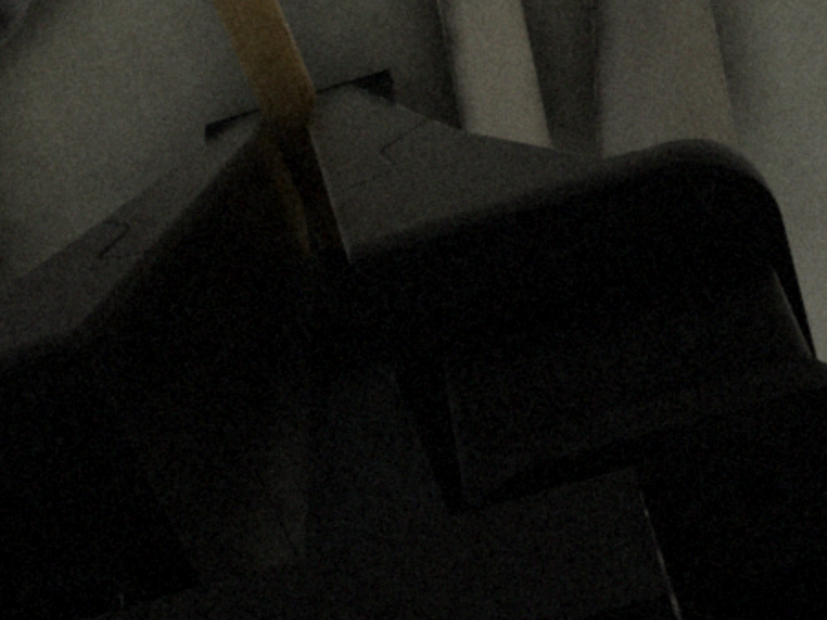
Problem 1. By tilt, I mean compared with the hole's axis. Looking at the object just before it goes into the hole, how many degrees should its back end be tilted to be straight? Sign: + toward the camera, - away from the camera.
-6°
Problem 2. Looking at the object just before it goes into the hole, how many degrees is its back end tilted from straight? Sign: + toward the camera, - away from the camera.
+6°
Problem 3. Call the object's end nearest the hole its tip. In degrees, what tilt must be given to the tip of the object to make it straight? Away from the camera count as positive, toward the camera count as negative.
-6°
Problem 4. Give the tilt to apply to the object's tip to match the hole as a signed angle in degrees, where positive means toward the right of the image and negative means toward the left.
-2°
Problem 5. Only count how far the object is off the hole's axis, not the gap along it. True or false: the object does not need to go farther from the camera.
True
